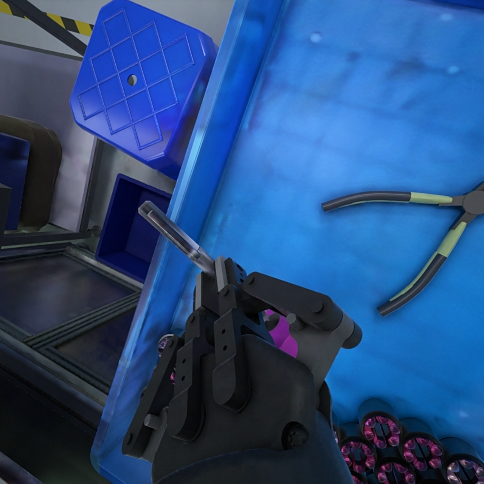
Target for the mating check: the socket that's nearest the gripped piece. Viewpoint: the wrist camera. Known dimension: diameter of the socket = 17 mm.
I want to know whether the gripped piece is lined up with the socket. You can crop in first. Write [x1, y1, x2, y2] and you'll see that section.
[240, 280, 340, 380]
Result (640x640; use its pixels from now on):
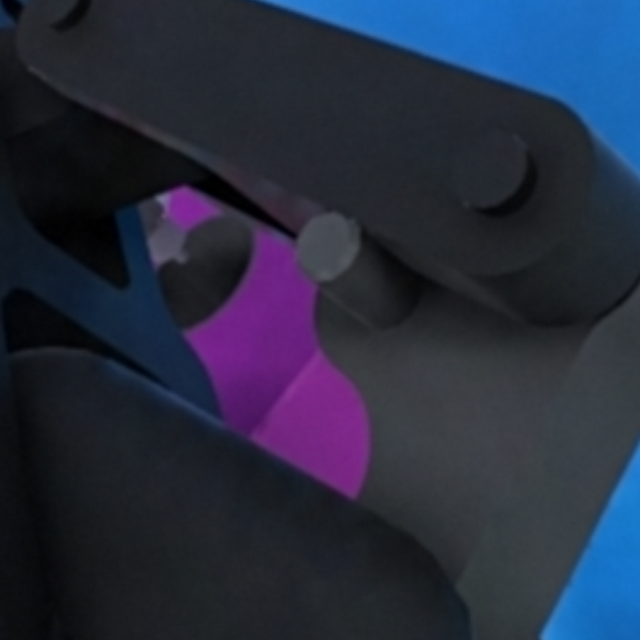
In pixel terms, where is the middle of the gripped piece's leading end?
[186, 260]
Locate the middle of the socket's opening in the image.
[199, 272]
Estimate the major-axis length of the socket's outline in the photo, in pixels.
136 px
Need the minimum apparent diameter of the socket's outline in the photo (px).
75 px
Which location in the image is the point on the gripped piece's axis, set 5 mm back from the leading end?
[160, 236]
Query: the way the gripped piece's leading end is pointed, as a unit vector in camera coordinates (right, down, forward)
[0.68, 0.67, 0.30]
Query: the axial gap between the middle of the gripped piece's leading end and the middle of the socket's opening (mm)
3.8 mm
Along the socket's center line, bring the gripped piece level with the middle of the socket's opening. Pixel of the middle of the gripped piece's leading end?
[206, 278]
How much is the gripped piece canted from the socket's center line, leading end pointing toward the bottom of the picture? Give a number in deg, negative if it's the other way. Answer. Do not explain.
-1
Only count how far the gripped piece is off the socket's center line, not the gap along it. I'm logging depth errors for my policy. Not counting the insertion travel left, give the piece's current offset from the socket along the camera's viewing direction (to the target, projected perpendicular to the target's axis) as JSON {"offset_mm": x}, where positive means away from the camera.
{"offset_mm": -2.0}
